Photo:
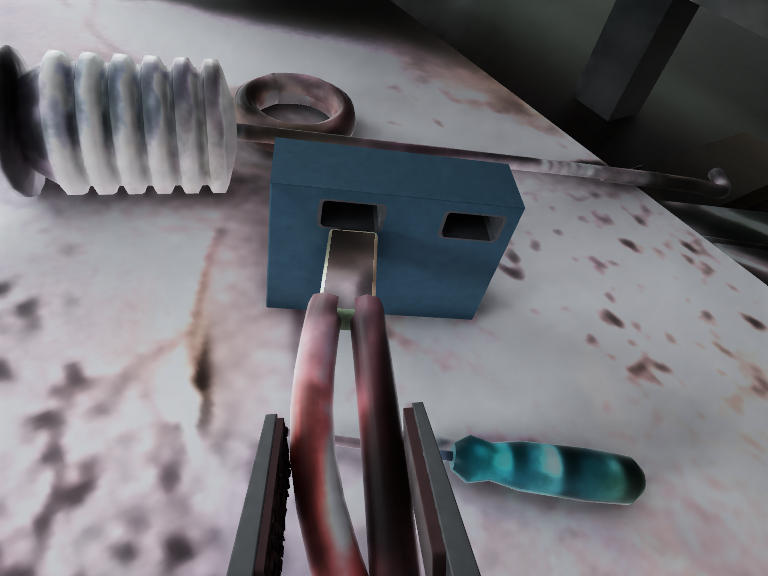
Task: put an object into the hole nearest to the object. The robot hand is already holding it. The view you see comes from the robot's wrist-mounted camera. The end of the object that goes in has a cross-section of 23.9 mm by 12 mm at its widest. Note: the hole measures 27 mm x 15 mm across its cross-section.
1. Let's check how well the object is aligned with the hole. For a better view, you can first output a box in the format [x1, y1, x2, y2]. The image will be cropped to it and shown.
[260, 170, 500, 410]
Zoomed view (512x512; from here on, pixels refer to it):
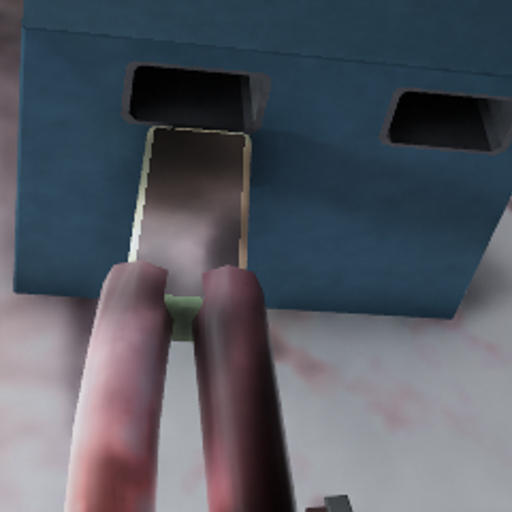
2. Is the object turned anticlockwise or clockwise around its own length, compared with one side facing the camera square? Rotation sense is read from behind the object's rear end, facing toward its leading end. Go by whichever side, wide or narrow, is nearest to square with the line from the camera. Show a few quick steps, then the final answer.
Across its leading end, its midline runs from (147, 145) to (241, 148)
Square to the camera, that would run from (147, 147) to (242, 145)
So it's rolled about 4° clockwise
=> Clockwise
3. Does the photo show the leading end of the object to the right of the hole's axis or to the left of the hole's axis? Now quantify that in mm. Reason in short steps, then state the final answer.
Leading end at (194, 146), hole at (195, 98)
Gap along the axis ≈ 2.7 mm
Pushed straight in, it lands at (194, 138)
Its miss has a component of 2.8 px to the left
Scale that way ≈ 4.68 px/mm
Offset = 2.8 / 4.68 = 0.6 mm
=> Left, 0.6 mm
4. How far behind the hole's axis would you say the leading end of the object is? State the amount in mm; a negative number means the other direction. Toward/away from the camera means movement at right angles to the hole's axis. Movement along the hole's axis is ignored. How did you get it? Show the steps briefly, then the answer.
Leading end at (194, 146), hole at (195, 98)
Gap along the axis ≈ 2.7 mm
Pushed straight in, it lands at (194, 138)
Its miss has a component of 39.7 px away from the viewer
Scale that way ≈ 3.53 px/mm
Offset = 39.7 / 3.53 = 11.2 mm
=> +11.2
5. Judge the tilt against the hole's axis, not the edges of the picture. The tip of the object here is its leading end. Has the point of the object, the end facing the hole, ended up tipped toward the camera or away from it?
Away from it
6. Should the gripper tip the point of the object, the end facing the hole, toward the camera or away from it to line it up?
Toward the camera
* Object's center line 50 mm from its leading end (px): (199, 314)
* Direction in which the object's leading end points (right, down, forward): [-0.06, -0.69, 0.72]
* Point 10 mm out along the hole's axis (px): (197, 130)
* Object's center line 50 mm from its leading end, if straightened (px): (203, 328)
